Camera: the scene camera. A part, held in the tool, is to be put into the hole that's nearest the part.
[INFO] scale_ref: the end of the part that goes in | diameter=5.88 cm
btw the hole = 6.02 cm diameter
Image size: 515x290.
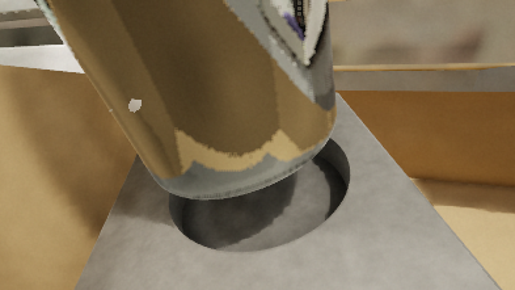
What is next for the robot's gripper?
Swing the part's back end 3° right and 10° closer to the camera, pivoting on its leading end. Shift the part 3.9 mm closer to the camera. Then push it straight in.
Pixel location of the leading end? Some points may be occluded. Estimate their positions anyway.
x=243, y=152
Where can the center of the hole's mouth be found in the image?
x=250, y=173
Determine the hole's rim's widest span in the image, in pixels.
185 px
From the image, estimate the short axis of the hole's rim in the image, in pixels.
122 px
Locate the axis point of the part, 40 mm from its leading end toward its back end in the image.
x=194, y=14
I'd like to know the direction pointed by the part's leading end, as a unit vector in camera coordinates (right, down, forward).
[0.34, 0.78, 0.52]
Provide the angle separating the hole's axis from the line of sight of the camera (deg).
50°
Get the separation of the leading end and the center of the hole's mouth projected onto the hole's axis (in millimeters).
6.3 mm
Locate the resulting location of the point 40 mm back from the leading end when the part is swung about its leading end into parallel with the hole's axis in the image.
x=201, y=12
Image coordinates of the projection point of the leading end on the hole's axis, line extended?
x=246, y=159
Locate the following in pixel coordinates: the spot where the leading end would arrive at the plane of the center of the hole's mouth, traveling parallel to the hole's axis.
x=247, y=167
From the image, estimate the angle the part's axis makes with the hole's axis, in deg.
10°
